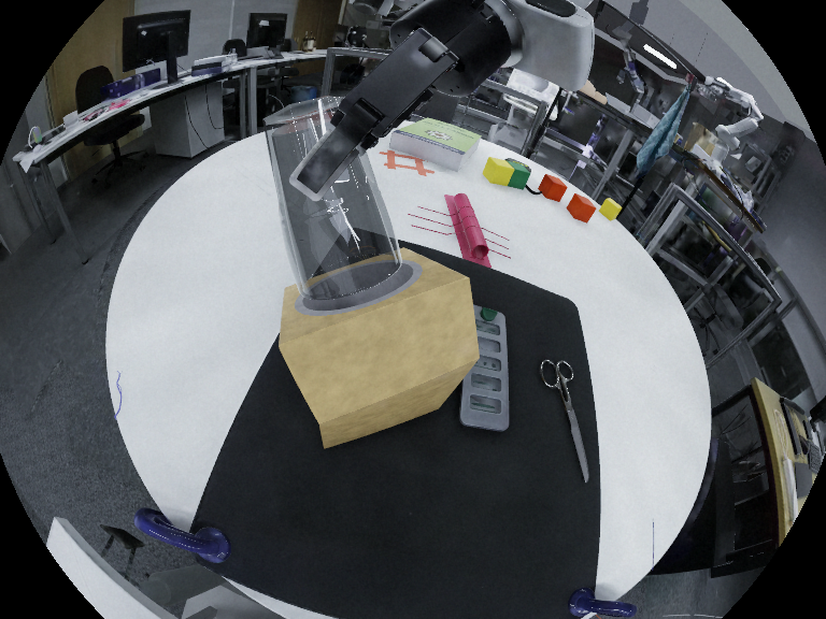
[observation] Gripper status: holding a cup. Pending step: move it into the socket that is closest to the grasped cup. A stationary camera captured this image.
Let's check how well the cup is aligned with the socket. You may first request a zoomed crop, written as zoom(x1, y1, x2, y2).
zoom(190, 20, 540, 370)
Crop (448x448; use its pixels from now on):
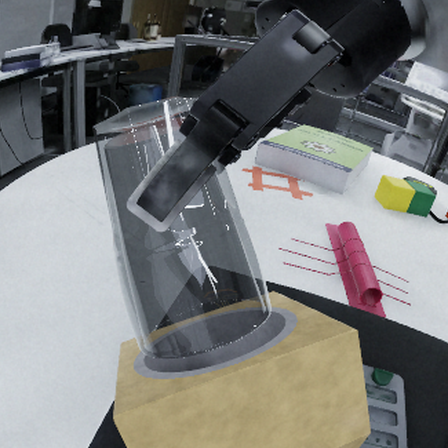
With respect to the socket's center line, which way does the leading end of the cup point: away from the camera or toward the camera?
away
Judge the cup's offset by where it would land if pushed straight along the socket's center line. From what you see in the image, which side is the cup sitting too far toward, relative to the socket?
The left
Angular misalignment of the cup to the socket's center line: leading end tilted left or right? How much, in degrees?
right, 0.5°
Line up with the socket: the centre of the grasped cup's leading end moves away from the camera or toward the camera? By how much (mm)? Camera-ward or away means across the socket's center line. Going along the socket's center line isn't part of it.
Hard to tell from this view: probably between 14.0 mm toward and 3.0 mm toward. A closer look or another angle would help.
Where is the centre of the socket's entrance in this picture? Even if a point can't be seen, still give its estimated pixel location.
[213, 337]
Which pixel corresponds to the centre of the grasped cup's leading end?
[204, 325]
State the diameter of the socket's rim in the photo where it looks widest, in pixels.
148 px
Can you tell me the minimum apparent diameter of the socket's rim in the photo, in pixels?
46 px
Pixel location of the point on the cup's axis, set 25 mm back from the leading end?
[192, 284]
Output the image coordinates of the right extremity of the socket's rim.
[283, 316]
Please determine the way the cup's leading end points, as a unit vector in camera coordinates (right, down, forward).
[0.20, 0.85, 0.49]
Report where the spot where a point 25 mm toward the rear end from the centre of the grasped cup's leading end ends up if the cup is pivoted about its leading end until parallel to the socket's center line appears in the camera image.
[192, 283]
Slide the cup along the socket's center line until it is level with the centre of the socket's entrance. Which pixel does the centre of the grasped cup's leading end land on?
[206, 332]
